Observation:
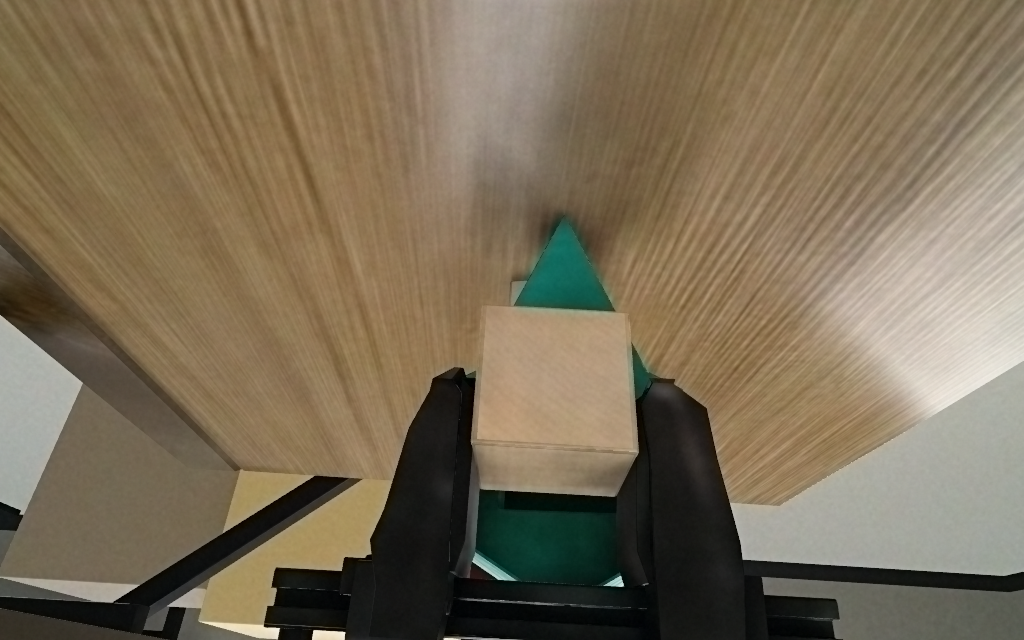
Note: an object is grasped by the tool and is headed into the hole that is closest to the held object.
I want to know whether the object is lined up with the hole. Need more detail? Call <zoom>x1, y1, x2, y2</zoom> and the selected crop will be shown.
<zoom>410, 280, 730, 600</zoom>
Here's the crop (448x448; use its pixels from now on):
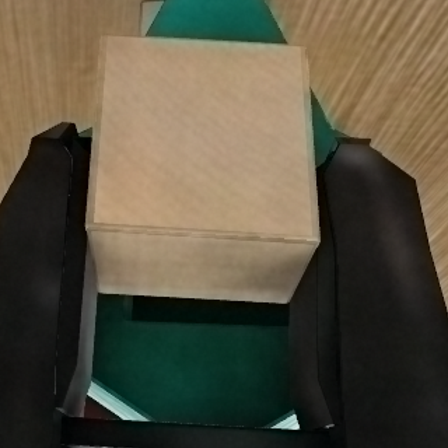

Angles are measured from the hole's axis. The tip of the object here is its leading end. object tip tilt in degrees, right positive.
-4

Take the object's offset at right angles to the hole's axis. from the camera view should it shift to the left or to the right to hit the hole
to the right

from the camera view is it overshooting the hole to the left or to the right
to the left
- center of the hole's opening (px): (212, 240)
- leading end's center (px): (194, 210)
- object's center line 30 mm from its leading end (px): (207, 129)
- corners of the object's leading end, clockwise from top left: (108, 126), (284, 135), (290, 305), (94, 294)
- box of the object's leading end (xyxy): [94, 126, 290, 305]
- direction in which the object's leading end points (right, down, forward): [-0.01, 0.52, 0.85]

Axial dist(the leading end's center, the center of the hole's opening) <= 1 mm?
no
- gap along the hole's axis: 19 mm
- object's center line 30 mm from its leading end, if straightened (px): (191, 129)
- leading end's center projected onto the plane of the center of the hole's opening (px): (195, 248)
